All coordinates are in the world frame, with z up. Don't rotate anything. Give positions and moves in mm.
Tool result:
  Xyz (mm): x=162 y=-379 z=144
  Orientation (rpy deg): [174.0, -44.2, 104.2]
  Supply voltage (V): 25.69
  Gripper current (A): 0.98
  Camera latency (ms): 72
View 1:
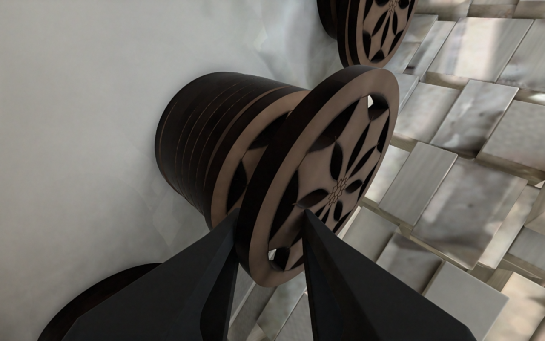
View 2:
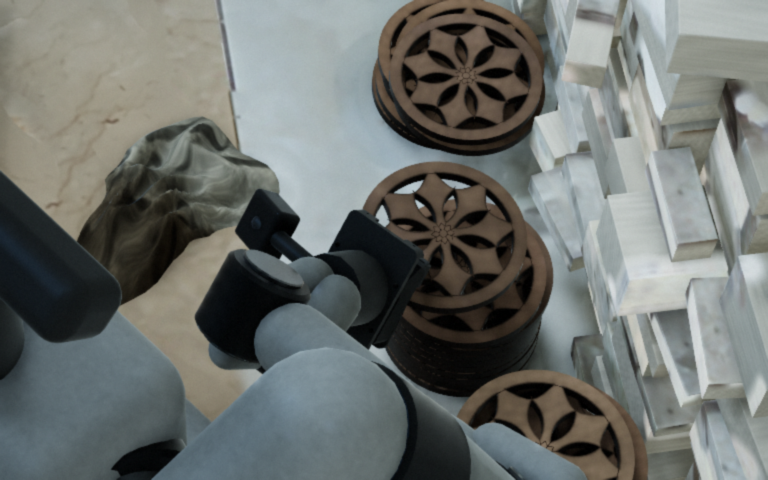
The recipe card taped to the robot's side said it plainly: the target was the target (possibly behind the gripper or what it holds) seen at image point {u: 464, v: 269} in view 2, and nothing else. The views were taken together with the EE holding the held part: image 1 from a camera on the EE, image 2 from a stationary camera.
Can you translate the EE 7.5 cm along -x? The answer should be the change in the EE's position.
x=-75 y=0 z=0
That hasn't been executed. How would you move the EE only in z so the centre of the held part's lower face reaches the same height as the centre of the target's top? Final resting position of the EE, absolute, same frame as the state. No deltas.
x=162 y=-379 z=108
